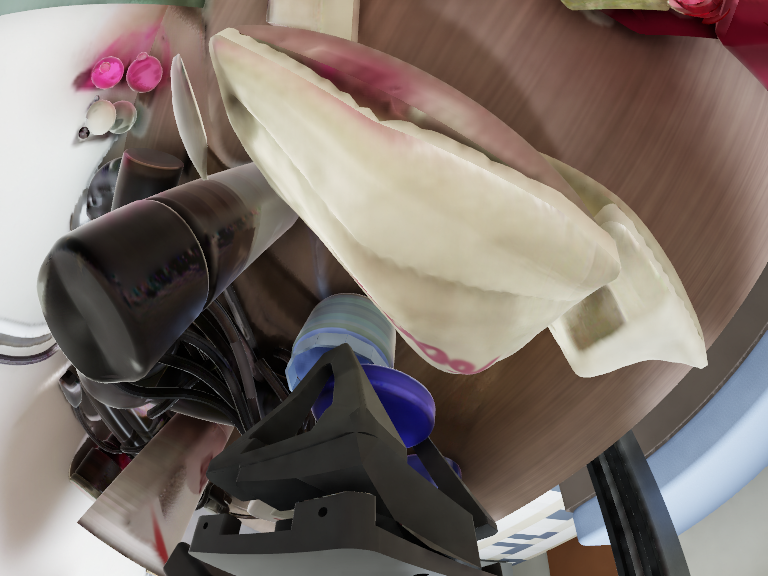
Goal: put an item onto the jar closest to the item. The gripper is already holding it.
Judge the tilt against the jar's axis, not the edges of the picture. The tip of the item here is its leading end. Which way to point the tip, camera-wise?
Away from the camera.
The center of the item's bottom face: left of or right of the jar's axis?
right
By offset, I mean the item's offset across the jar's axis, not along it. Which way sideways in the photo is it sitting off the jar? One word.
right
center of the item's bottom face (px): (375, 401)
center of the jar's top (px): (335, 385)
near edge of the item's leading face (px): (387, 363)
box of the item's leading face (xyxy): [319, 361, 434, 432]
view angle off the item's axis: 54 deg
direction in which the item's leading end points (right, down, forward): [0.14, -0.55, 0.82]
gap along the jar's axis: 6.7 mm
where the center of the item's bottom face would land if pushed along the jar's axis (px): (377, 392)
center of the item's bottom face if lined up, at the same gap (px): (332, 394)
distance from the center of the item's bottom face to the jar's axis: 21.7 mm
